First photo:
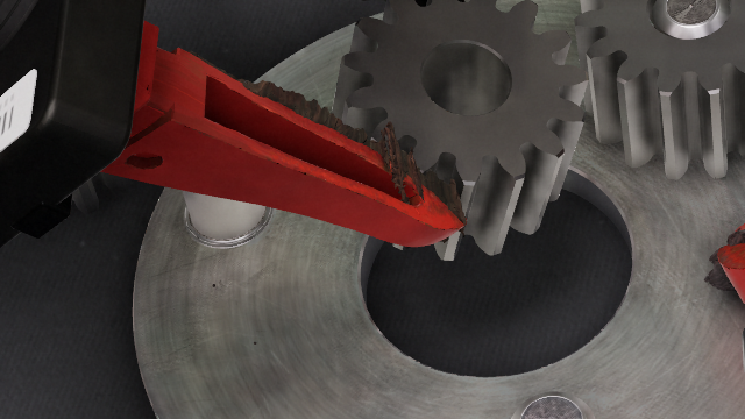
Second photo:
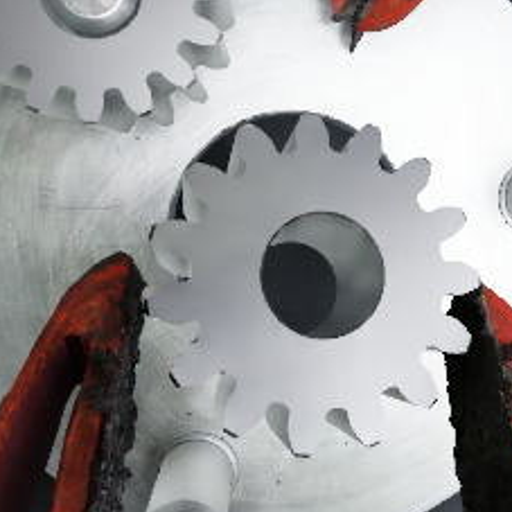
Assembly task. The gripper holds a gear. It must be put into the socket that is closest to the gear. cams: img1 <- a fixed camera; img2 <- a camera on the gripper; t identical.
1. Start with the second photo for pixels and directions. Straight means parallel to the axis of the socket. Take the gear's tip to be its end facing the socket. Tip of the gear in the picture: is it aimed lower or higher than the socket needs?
lower
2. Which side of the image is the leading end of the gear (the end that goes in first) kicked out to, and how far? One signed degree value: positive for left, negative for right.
7°
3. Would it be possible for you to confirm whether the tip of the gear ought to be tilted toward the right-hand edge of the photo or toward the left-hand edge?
It ought to be tilted toward the right-hand edge.
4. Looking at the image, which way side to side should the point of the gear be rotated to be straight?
Right
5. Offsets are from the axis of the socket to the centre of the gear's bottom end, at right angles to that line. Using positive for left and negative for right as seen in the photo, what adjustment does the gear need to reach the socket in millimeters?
-2 mm
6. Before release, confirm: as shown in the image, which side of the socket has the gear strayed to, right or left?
Left
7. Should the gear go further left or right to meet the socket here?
right
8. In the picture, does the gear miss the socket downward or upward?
It misses downward in the picture.
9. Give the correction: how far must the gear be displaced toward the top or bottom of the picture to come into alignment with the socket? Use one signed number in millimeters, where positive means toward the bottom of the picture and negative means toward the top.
-6 mm
